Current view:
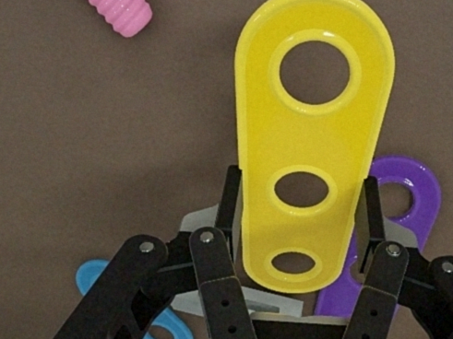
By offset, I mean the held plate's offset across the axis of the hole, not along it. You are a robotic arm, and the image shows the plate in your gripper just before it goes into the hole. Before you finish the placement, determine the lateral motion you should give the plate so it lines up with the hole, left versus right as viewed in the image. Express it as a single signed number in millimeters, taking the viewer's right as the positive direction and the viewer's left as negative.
-31 mm

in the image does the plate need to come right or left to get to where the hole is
left

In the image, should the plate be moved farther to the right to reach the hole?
No

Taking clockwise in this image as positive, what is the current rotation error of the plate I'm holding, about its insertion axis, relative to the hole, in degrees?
-12°

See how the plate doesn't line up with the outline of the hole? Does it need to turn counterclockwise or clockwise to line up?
clockwise

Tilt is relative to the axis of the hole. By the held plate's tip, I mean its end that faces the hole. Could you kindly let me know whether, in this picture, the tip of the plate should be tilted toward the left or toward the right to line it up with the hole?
The tip should be tilted toward the right.

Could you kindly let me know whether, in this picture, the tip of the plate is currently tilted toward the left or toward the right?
The tip is tilted toward the left.

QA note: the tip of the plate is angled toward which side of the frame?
Left

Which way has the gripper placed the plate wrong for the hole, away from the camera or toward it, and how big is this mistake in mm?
Toward the camera, 6 mm.

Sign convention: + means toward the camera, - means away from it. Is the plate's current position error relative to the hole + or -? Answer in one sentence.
The error is +.

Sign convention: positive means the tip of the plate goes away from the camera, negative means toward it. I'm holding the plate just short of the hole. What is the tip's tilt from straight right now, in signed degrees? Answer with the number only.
-12

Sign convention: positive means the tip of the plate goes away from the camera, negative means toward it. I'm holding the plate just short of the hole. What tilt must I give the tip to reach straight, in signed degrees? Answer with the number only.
12

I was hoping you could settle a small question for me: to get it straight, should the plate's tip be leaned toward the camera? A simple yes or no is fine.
No
